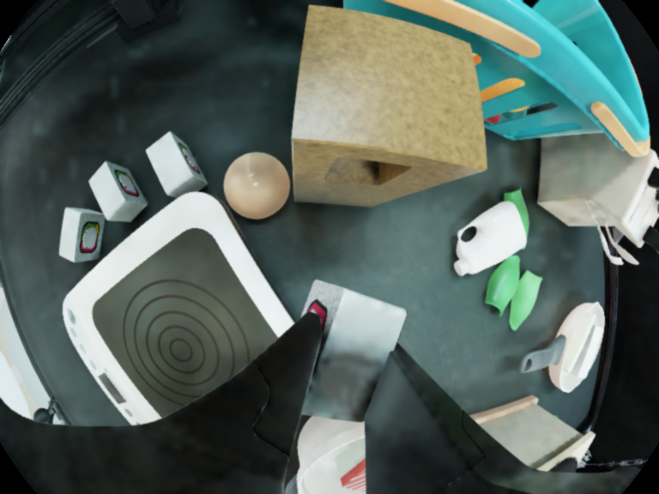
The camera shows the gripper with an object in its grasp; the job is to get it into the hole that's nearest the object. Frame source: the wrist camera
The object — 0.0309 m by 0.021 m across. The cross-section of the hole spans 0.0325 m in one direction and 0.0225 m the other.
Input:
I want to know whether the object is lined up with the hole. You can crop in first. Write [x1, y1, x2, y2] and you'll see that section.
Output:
[260, 70, 630, 440]
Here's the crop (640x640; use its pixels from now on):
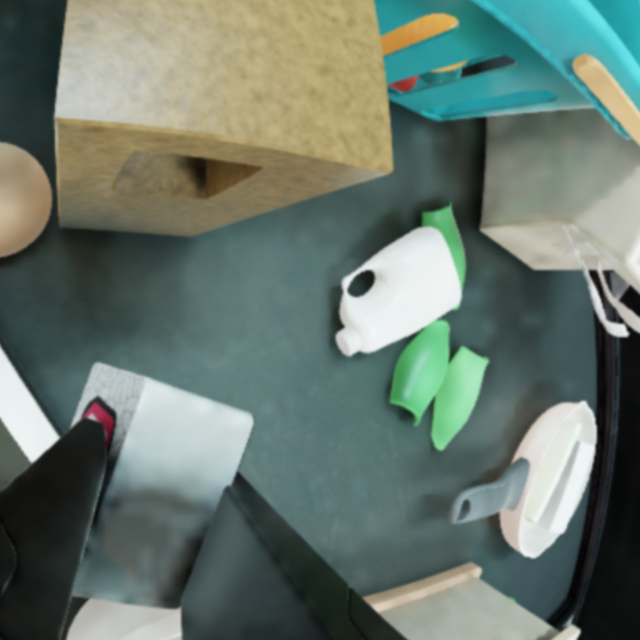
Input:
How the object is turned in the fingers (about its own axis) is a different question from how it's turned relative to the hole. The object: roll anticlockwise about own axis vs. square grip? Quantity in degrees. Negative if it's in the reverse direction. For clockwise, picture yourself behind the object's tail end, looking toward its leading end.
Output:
-10
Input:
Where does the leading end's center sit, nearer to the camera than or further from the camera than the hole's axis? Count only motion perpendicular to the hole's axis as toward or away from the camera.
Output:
Nearer
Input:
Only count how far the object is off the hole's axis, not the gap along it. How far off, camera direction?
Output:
5.4 mm too close to the camera.
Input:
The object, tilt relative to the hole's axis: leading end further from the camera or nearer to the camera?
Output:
Further
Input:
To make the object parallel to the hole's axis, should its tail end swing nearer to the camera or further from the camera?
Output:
Further
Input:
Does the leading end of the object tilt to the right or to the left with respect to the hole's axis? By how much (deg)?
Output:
15° right
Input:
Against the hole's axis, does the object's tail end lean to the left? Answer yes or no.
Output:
Yes
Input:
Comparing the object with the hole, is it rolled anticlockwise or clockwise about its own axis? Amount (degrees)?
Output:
9° clockwise
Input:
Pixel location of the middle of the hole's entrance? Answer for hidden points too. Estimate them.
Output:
[177, 179]
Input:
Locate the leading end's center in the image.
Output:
[166, 385]
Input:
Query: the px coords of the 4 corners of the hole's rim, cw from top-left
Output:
[131, 149], [267, 167], [207, 199], [109, 190]
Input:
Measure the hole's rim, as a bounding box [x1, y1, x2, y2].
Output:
[109, 149, 267, 199]
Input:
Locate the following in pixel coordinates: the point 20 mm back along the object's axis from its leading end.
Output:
[128, 488]
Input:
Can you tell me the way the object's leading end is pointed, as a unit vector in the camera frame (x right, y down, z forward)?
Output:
[0.34, -0.93, 0.14]
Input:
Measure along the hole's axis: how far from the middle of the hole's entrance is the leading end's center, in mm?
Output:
38.1 mm
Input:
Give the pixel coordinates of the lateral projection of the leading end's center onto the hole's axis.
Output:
[165, 379]
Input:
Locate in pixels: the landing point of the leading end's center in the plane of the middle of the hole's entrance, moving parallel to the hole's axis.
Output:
[178, 172]
